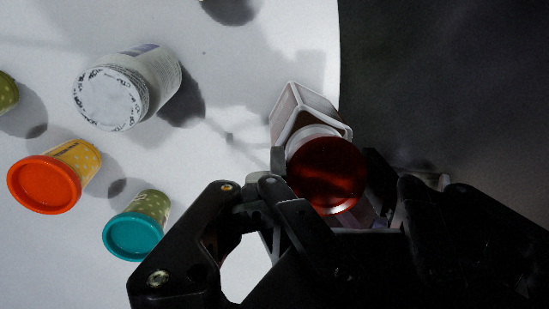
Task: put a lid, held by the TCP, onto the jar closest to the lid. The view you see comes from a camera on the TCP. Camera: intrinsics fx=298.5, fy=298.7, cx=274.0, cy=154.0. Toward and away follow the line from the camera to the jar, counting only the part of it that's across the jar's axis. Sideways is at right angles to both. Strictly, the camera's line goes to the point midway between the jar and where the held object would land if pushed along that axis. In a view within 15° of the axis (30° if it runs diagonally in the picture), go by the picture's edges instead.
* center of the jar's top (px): (319, 163)
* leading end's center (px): (322, 171)
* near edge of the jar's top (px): (308, 135)
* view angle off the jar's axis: 30°
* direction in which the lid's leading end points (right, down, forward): [-0.04, -0.18, 0.98]
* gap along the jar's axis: 6 mm
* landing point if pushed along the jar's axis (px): (320, 166)
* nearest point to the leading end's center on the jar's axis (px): (321, 168)

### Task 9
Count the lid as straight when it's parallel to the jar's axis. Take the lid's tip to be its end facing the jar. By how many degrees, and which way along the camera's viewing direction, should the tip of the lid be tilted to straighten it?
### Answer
14° toward the camera

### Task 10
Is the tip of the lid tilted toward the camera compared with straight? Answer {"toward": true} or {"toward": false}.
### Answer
{"toward": false}

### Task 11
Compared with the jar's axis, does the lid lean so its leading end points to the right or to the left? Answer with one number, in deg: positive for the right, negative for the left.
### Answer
-6

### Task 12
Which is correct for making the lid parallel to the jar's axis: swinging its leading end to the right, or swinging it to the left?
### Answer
right

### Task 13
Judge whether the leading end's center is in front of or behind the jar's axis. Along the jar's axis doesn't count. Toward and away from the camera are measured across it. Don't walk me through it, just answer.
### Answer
behind

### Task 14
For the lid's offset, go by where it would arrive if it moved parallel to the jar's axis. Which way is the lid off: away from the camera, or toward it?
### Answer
away
